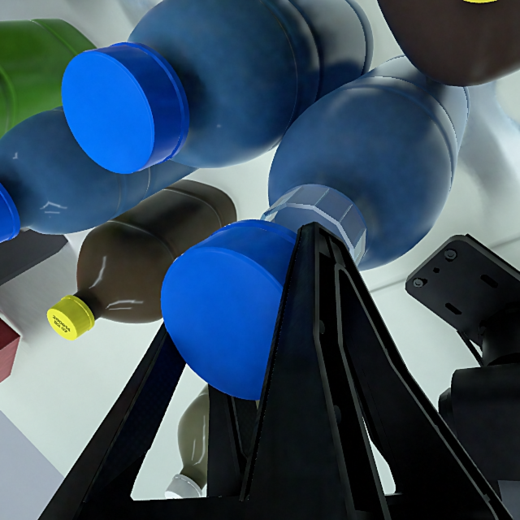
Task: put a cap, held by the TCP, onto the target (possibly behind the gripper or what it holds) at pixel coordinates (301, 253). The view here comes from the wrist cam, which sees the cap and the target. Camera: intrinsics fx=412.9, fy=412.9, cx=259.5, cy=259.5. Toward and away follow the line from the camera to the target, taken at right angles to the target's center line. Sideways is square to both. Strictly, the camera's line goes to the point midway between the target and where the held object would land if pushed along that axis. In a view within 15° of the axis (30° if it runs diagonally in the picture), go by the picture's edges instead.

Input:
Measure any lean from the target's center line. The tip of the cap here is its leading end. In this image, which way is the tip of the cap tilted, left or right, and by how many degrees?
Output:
Right, 6.7 degrees
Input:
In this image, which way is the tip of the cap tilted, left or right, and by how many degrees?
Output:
Right, 6.7 degrees
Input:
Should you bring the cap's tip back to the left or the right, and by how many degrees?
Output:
The left, 6.7°
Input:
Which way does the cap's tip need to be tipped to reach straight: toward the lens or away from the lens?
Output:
Toward the lens, by 6.0°.
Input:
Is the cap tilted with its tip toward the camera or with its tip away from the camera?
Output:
It's tilted 6.0° with its tip away from the camera.
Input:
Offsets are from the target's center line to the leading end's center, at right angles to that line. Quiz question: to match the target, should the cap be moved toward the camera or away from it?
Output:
Away from it
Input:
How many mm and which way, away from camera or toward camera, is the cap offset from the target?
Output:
2.4 mm toward the camera.
